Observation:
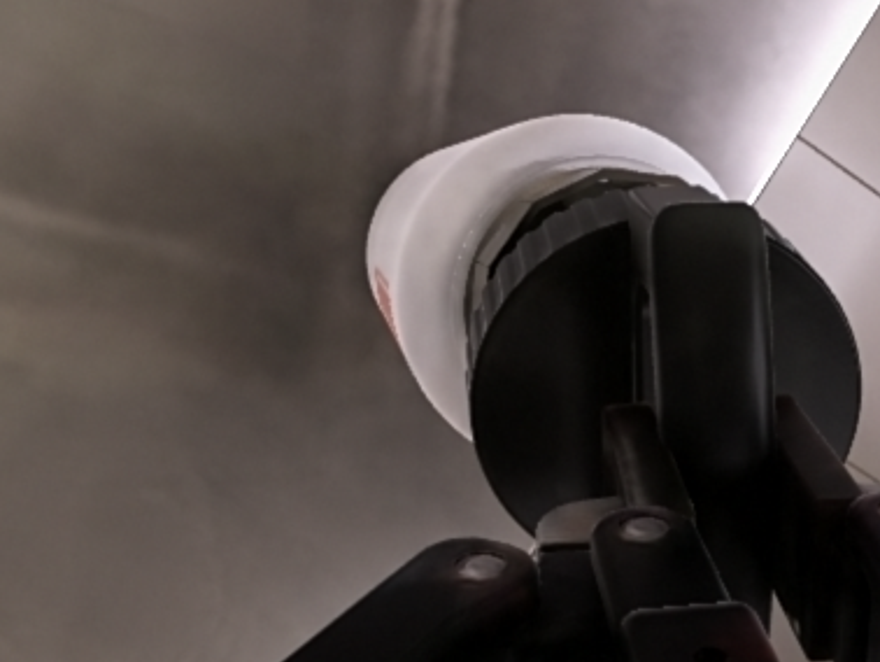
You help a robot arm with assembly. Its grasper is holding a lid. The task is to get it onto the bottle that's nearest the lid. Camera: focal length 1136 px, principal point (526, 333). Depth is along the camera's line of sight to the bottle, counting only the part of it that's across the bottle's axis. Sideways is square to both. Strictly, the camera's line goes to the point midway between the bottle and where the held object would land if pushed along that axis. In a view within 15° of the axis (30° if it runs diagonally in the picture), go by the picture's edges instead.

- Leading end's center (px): (648, 365)
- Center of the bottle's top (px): (627, 317)
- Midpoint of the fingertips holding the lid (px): (695, 459)
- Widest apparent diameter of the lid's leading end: 367 px
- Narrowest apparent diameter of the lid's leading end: 339 px
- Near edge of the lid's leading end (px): (483, 286)
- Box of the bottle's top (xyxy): [482, 169, 765, 460]
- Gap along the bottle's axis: 0.0257 m
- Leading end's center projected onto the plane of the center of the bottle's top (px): (613, 346)

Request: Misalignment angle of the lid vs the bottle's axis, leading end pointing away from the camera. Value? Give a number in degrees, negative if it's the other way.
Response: 1

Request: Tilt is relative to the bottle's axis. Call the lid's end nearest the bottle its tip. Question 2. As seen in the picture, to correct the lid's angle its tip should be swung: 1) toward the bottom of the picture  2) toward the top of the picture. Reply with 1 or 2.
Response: 1

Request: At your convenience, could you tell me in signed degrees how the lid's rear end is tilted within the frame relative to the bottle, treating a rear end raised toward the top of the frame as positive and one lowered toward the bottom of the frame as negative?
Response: -13°
